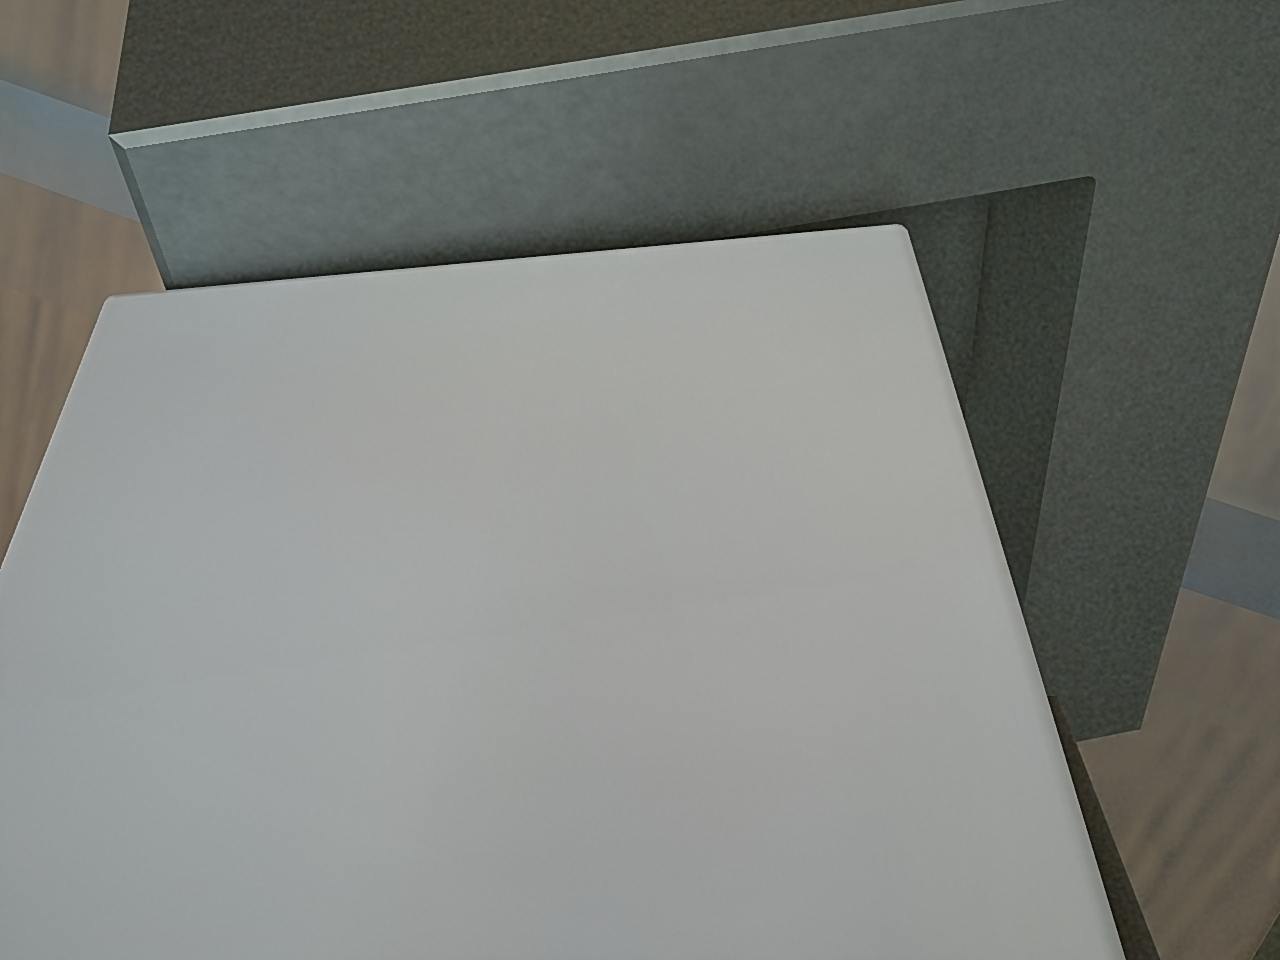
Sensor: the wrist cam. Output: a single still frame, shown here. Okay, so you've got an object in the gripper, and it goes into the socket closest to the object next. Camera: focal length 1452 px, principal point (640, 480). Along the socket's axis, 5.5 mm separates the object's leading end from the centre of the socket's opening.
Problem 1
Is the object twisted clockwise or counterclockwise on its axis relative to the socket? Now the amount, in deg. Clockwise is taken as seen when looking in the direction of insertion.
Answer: counterclockwise, 1°
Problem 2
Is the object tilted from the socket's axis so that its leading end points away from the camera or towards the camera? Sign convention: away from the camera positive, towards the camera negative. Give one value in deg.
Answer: 2
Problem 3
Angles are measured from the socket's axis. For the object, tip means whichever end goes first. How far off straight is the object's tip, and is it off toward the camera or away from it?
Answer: 2°, away from the camera
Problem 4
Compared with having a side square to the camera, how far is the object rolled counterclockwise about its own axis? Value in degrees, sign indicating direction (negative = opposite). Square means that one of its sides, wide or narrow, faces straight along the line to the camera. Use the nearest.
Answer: 8
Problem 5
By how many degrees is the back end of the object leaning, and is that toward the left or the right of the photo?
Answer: 8°, toward the left.
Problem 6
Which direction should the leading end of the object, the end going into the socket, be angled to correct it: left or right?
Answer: left
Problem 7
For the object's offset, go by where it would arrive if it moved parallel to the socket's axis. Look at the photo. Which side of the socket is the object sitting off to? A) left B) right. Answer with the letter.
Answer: A
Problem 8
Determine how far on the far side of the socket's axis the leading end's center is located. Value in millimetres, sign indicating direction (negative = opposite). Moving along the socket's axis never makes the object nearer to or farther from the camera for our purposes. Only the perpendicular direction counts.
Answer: -8.1
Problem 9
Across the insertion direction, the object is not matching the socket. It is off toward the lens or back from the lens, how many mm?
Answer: Toward the lens, 8.1 mm.
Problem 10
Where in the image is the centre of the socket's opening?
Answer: (743, 503)
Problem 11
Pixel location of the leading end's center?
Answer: (552, 536)
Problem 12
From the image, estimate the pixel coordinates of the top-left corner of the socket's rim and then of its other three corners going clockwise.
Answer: (355, 299), (1097, 174), (1017, 646), (474, 752)
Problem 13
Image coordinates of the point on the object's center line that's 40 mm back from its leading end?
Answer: (547, 913)
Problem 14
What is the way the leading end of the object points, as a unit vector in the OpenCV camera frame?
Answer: [-0.03, -0.69, 0.73]
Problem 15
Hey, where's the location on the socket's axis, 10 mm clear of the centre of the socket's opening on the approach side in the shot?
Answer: (767, 573)
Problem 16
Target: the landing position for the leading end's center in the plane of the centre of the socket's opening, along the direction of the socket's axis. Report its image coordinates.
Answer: (544, 497)
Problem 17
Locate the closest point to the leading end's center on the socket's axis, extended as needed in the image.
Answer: (756, 541)
